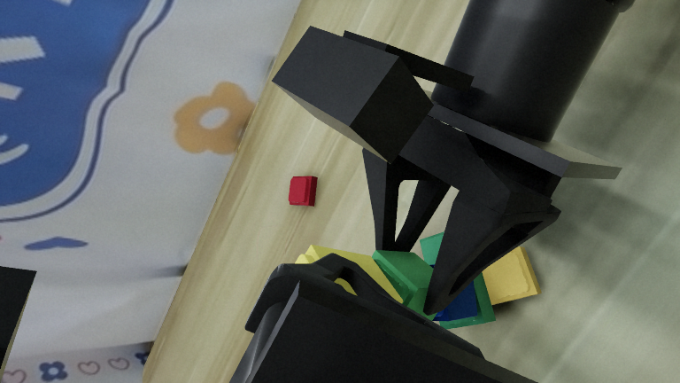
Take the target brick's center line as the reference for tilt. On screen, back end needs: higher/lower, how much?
Lower, 6.8°

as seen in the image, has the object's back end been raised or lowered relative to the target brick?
it's been raised.

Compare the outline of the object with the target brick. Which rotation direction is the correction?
Counterclockwise

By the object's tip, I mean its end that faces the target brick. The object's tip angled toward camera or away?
toward

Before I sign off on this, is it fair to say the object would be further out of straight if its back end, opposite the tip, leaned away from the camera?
Yes

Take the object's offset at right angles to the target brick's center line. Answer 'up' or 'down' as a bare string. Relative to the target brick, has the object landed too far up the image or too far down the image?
down

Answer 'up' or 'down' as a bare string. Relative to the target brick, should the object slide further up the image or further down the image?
up

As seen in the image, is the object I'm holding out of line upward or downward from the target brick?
downward
